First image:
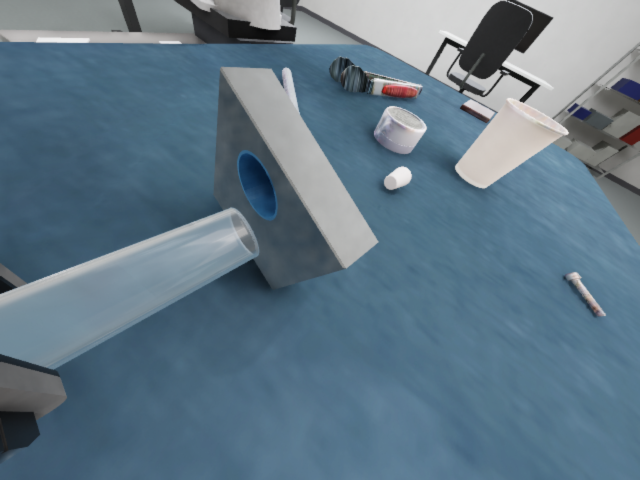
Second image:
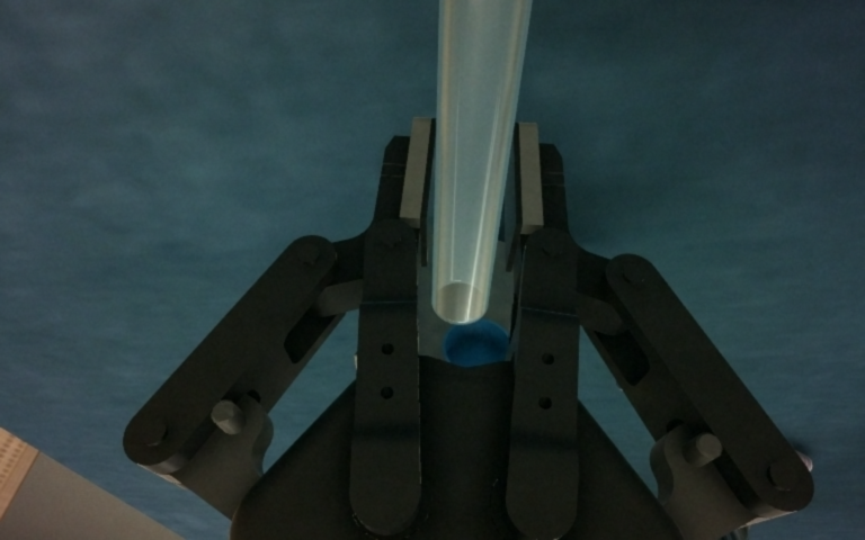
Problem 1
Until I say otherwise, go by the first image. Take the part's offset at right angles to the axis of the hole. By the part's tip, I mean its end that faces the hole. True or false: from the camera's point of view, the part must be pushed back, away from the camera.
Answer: False

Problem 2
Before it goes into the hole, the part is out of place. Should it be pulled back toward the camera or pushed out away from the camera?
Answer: Pulled back

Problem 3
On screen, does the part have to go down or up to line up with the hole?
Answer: Up

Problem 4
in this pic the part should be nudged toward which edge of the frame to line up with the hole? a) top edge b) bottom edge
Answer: a

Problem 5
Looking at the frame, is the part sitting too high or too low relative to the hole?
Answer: Too low
